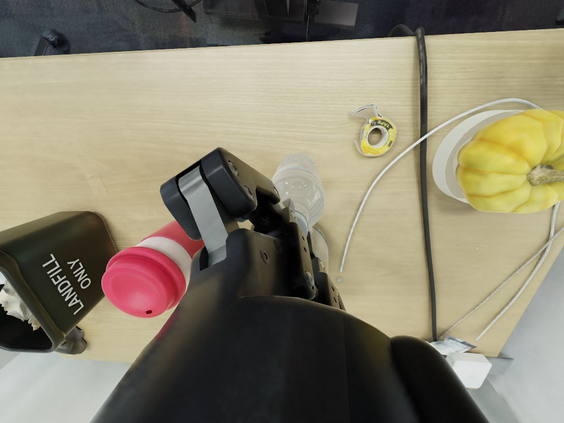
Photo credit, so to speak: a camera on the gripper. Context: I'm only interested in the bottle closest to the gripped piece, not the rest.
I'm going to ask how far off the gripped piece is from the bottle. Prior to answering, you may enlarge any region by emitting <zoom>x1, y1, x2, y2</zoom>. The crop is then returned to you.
<zoom>240, 170, 340, 270</zoom>
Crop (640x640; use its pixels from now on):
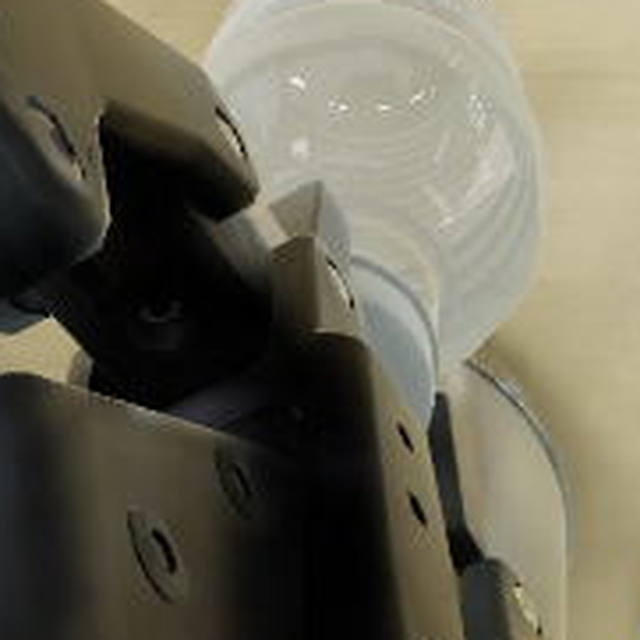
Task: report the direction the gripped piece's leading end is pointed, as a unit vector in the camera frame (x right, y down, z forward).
[0.06, -0.32, 0.95]
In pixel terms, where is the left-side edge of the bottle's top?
x=250, y=301
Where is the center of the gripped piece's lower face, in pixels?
x=321, y=359
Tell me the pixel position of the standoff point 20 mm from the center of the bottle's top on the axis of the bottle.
x=338, y=379
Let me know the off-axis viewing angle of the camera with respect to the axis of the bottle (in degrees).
25
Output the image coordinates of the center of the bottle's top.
x=343, y=309
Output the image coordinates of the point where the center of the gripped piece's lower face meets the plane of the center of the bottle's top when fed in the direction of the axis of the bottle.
x=326, y=308
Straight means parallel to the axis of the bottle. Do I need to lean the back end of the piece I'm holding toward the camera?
No.
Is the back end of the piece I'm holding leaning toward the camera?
Yes.
